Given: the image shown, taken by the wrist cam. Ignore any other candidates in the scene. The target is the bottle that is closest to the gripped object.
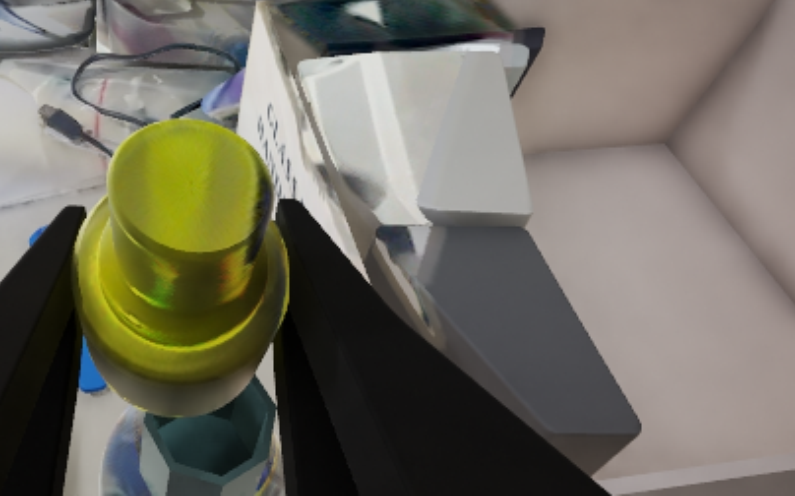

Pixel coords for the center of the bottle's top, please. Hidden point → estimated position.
(211, 414)
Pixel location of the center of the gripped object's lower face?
(175, 318)
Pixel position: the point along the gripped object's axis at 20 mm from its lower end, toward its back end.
(180, 277)
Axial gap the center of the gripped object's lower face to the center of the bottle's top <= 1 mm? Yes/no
No
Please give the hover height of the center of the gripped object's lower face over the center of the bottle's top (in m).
0.026
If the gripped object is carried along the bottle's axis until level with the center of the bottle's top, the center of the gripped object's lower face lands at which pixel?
(165, 393)
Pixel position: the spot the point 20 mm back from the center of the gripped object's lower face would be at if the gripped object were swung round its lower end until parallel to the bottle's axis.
(184, 243)
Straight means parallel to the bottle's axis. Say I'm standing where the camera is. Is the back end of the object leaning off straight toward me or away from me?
Toward
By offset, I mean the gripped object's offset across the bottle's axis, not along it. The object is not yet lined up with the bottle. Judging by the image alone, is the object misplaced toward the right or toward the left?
Toward the left
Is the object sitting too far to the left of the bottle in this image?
Yes
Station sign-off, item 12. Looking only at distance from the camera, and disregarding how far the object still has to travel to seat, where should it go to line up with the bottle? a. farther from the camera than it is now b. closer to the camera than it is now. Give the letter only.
b
